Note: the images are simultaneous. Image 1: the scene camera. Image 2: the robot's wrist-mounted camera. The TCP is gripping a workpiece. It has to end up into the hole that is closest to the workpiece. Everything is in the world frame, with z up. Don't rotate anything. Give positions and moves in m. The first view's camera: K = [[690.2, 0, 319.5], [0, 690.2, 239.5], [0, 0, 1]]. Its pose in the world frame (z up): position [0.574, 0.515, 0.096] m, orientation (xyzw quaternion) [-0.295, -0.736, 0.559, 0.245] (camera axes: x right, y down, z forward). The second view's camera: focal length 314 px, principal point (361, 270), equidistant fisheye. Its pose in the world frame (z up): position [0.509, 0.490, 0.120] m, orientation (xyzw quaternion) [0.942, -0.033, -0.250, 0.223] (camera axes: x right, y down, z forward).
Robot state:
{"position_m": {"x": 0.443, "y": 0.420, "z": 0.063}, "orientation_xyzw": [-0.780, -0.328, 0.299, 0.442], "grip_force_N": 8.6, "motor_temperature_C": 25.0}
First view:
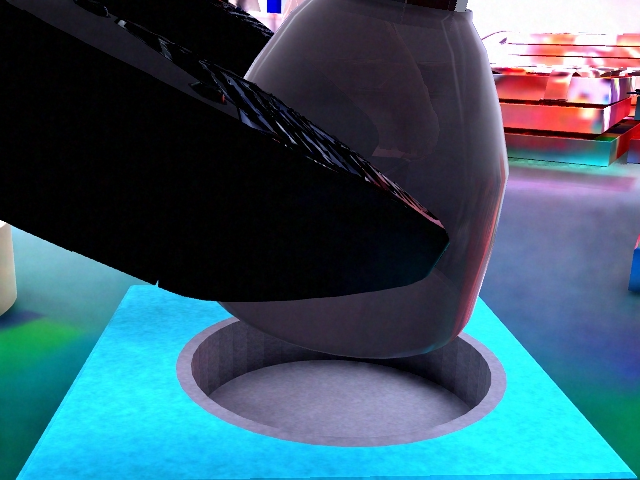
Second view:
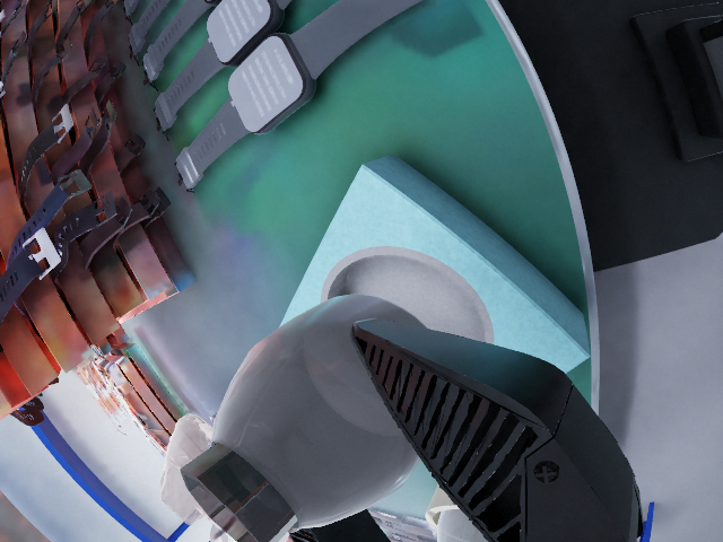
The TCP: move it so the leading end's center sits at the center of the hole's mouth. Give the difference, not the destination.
{"x": 0.008, "y": 0.010, "z": -0.014}
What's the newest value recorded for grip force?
8.6 N
